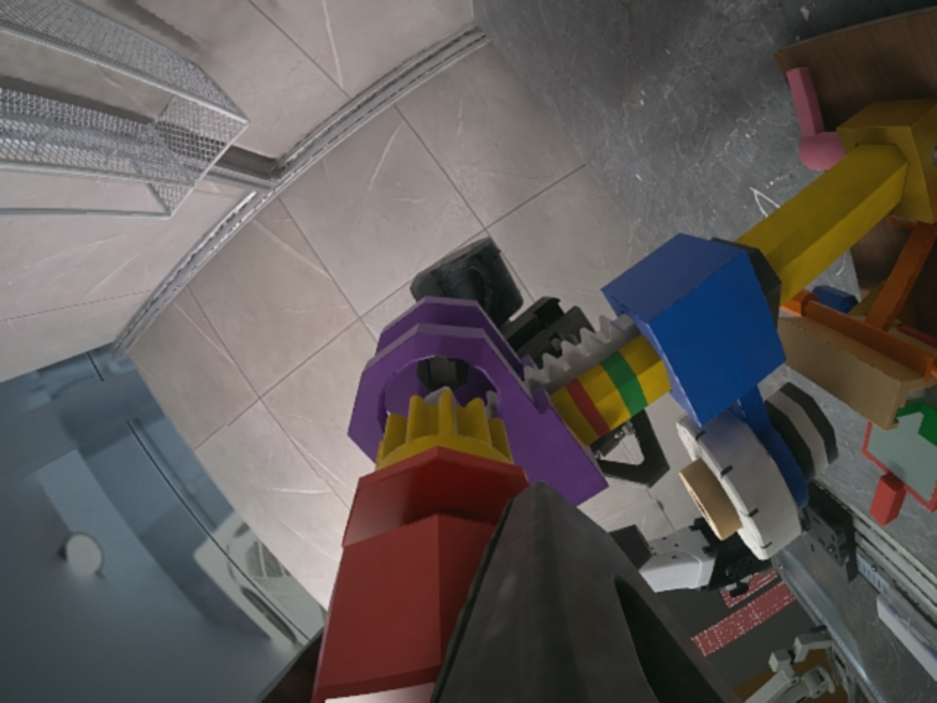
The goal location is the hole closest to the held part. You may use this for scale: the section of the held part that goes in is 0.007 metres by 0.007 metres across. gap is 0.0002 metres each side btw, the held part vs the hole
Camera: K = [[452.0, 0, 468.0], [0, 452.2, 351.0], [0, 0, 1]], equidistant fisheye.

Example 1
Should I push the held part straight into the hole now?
Not yet. Roll the held part 20.6° clockwise, as seen from its back end. Then push it straight in.
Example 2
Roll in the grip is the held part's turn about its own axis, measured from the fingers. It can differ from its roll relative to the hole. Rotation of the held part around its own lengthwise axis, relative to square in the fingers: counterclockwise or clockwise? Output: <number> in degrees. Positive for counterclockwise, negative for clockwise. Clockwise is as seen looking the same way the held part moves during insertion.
-19.8
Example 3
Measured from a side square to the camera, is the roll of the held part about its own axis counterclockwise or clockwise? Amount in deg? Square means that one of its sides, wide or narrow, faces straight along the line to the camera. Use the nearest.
25.6° counterclockwise
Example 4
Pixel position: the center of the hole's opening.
(442, 369)
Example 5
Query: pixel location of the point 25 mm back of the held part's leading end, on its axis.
(444, 451)
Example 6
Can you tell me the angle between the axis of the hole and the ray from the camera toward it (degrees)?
22.2
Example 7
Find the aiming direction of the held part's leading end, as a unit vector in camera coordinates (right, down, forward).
[-0.06, -0.37, 0.93]
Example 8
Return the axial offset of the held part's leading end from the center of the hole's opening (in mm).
17.3
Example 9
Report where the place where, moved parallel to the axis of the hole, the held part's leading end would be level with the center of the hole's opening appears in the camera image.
(443, 370)
